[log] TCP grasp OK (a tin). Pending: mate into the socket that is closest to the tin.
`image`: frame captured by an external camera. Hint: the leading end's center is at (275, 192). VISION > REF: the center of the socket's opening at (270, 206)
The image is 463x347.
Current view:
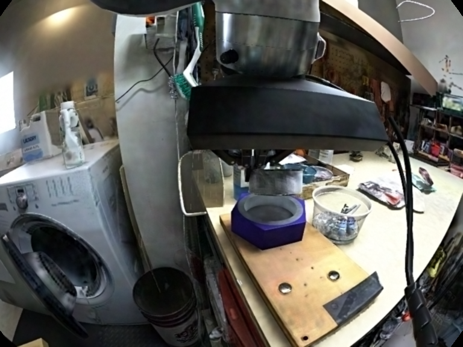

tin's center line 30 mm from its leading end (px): (275, 172)
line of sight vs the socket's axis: 60°
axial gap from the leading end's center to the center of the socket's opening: 27.1 mm
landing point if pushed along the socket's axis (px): (273, 207)
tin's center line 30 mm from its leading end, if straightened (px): (276, 173)
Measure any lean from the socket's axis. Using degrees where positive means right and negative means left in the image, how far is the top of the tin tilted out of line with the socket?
-4°
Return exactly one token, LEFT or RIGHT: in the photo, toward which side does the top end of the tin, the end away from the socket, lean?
LEFT
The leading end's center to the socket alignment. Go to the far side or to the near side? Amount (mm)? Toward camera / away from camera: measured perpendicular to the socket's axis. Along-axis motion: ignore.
Unclear from this view: somewhere between 1.0 mm to the near side and 13.0 mm to the far side. A closer look or another angle would help.
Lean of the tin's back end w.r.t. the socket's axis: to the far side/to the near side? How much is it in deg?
far side, 18°
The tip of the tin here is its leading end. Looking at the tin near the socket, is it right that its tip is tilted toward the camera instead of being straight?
Yes
